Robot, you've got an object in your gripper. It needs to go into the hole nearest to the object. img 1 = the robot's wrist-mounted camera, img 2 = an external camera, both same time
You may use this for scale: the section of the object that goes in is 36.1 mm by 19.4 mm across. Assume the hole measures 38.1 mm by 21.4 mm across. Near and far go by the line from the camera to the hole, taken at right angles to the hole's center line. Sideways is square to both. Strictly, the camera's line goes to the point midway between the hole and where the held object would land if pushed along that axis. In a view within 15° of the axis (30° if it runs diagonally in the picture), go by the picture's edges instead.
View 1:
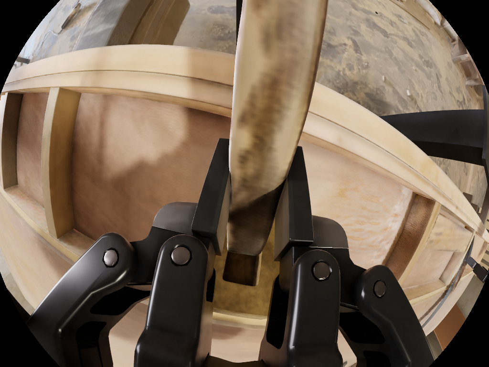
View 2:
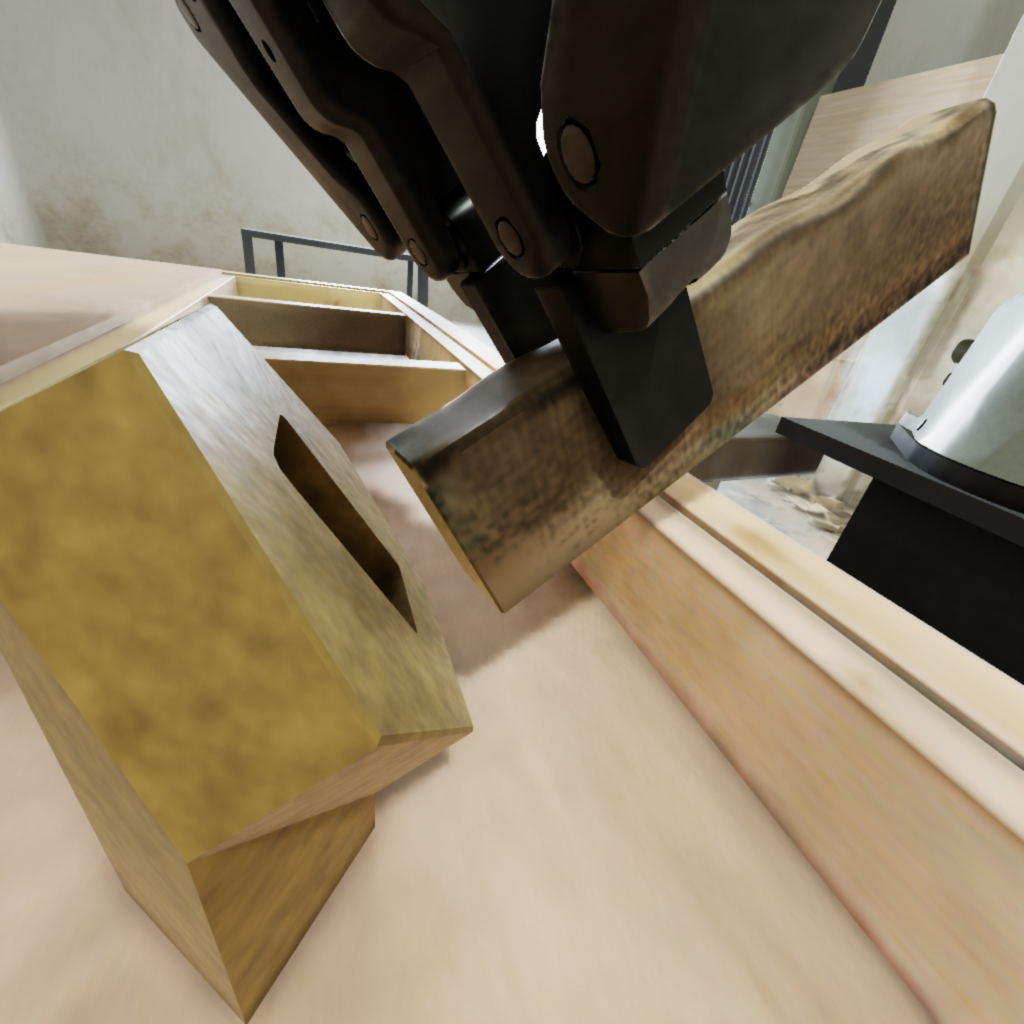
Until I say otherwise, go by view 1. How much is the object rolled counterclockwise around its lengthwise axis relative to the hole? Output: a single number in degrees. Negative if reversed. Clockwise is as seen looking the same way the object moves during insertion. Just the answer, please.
-0.3

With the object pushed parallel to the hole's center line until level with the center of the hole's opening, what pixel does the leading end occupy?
(243, 237)

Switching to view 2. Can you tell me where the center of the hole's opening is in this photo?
(351, 526)

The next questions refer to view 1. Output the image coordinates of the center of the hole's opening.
(244, 254)

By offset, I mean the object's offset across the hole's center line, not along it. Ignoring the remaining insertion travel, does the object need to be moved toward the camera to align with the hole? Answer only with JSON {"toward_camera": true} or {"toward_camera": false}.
{"toward_camera": true}

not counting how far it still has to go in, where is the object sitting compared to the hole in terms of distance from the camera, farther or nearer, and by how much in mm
farther, 10.4 mm

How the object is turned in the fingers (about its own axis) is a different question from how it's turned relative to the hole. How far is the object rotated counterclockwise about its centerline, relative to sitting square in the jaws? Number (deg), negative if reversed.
-2.8

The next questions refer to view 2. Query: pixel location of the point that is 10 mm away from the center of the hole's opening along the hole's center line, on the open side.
(404, 496)

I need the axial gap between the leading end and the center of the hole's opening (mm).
12.4

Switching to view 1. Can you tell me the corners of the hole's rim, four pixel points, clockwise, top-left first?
(233, 224), (263, 232), (258, 287), (221, 280)

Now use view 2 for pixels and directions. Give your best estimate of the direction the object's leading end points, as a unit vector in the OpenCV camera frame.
[-0.79, 0.57, -0.23]

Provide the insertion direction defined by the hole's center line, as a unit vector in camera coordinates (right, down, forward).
[-0.86, 0.50, -0.09]

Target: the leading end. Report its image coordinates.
(444, 531)

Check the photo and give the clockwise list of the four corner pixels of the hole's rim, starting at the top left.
(280, 411), (399, 566), (418, 635), (271, 460)

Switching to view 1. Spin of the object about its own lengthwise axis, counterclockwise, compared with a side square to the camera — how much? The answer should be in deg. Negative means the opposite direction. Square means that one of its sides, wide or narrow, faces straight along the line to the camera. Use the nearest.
1.6

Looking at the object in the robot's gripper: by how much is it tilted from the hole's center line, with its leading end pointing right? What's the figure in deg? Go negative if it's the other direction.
9.2

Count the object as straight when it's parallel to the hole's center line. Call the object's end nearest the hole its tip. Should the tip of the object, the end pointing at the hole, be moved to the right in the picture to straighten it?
No

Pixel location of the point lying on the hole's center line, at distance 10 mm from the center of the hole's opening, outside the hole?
(249, 247)

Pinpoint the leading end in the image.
(248, 227)

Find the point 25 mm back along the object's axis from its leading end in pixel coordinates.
(253, 198)

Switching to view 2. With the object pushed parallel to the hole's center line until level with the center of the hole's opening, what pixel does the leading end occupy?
(386, 564)

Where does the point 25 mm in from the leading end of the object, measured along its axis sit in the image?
(546, 460)

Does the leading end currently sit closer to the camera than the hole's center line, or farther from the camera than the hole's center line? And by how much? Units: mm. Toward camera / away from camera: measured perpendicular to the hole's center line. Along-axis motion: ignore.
8.5 mm farther
